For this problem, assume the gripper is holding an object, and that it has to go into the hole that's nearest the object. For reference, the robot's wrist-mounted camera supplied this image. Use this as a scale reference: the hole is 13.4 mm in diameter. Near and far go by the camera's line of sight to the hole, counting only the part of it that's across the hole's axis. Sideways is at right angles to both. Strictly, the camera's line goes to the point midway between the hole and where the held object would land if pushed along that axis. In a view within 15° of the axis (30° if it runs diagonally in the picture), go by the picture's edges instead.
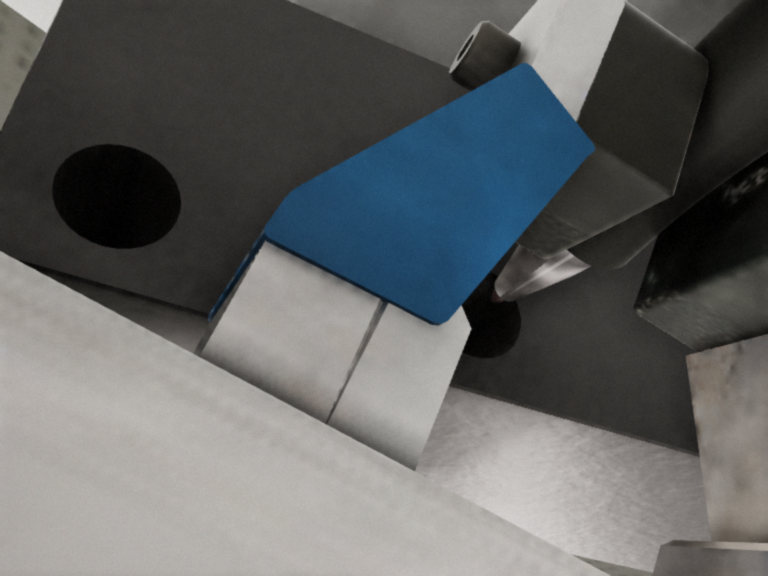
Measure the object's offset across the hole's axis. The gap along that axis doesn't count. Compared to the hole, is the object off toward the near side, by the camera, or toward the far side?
Toward the far side, 2.9 mm.

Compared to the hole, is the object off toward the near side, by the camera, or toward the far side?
Toward the far side, 2.9 mm.

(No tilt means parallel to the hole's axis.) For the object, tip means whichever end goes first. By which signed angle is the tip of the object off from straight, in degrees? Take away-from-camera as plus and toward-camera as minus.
-3°

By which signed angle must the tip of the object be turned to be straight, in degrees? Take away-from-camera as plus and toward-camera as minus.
+3°

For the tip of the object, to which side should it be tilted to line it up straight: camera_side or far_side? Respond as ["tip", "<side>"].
["tip", "far_side"]
